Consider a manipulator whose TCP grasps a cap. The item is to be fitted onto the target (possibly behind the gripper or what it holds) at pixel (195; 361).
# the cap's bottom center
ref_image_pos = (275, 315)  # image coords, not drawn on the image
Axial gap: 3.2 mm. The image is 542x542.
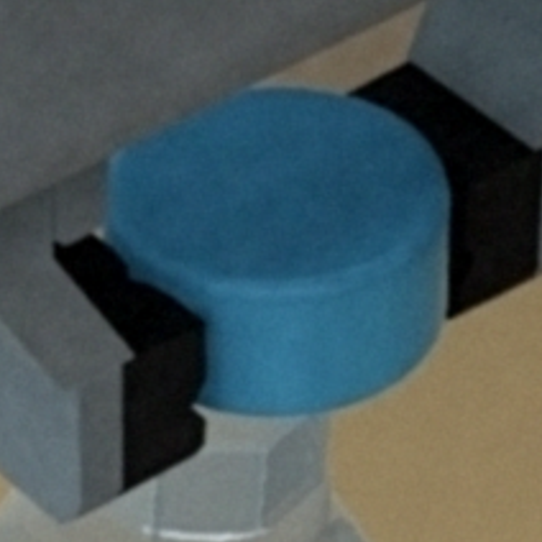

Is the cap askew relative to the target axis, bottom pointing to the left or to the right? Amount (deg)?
Right, 4.8°
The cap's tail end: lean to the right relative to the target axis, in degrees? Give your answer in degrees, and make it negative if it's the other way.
-4.8
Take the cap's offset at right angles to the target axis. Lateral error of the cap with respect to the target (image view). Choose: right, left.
Right
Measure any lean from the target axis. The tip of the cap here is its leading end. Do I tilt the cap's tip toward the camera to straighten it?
No.
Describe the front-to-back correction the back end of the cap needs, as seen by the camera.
Leaning toward the camera
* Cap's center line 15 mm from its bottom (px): (274, 181)
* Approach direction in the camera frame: [-0.06, 0.68, 0.74]
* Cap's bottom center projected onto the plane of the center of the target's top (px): (273, 341)
